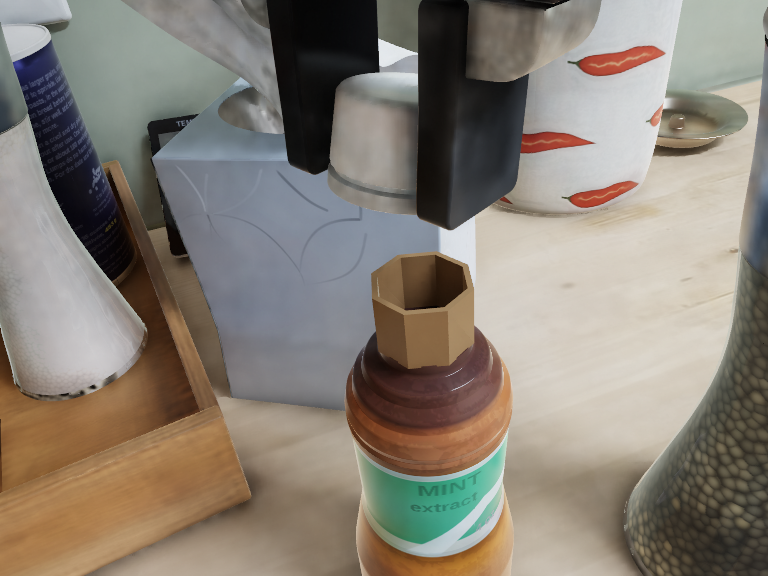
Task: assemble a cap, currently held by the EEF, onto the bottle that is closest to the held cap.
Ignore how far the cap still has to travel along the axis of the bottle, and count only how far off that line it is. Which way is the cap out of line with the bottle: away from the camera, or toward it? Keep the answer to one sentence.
It is out of line toward the camera.

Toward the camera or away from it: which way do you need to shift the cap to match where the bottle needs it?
Away

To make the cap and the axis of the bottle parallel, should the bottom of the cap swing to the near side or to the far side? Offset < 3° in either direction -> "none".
far side

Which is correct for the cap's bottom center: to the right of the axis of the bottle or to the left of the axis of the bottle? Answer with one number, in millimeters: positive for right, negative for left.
-2.5

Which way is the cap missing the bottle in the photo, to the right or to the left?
It's missing it to the left.

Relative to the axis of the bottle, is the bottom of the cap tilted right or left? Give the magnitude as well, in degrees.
9° left

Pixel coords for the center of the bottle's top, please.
(421, 281)

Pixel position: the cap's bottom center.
(402, 185)

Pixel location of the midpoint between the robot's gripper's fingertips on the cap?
(398, 180)

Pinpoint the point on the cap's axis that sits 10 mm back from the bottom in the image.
(407, 136)

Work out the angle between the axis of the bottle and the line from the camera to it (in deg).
53

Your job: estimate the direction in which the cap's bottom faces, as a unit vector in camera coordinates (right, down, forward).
[-0.07, 0.87, 0.50]

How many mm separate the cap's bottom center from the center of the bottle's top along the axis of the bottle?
26.6 mm

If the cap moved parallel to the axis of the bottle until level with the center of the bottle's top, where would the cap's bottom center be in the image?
(410, 290)

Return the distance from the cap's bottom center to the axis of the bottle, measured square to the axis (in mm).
4.1
